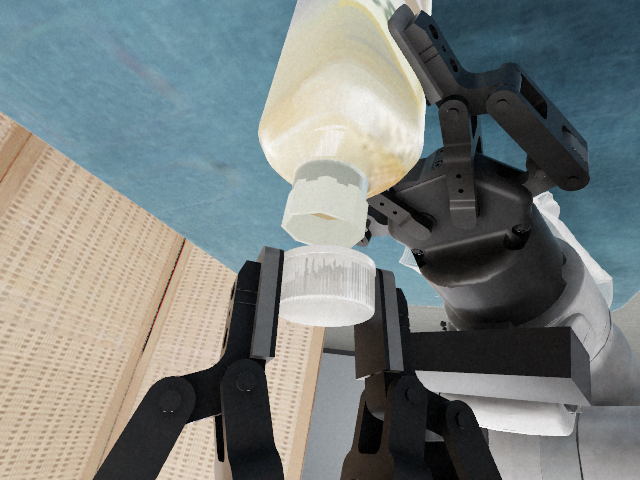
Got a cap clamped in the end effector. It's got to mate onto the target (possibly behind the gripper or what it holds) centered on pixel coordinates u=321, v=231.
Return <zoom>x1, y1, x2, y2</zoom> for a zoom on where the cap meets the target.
<zoom>250, 190, 410, 350</zoom>
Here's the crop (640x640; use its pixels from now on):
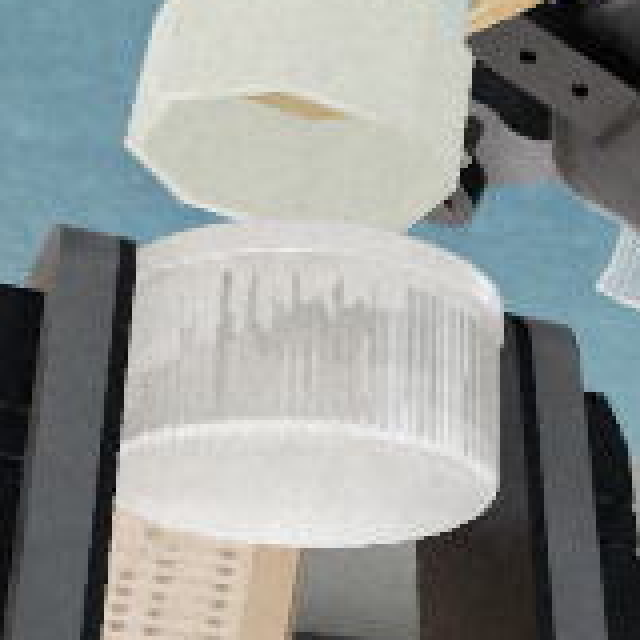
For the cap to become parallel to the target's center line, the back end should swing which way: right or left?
left
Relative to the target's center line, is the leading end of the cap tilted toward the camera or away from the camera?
away
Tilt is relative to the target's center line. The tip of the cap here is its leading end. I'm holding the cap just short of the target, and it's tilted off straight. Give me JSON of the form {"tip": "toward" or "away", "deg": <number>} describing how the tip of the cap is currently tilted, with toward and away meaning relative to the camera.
{"tip": "away", "deg": 3.0}
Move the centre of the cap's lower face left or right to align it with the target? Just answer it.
left
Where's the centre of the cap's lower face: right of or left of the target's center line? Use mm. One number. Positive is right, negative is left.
+4
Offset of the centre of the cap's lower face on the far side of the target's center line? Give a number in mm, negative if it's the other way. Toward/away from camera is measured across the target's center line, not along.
+5
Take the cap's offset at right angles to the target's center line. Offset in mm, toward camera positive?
-5 mm
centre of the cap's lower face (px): (301, 308)
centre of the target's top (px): (286, 167)
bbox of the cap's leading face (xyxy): [104, 217, 502, 379]
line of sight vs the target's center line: 63.9°
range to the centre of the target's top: 13.7 cm
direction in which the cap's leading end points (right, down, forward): [0.05, -0.88, 0.47]
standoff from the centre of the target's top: 12 mm
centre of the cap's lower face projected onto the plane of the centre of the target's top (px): (322, 195)
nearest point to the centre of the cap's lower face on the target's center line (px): (264, 283)
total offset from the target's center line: 6 mm
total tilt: 7.7°
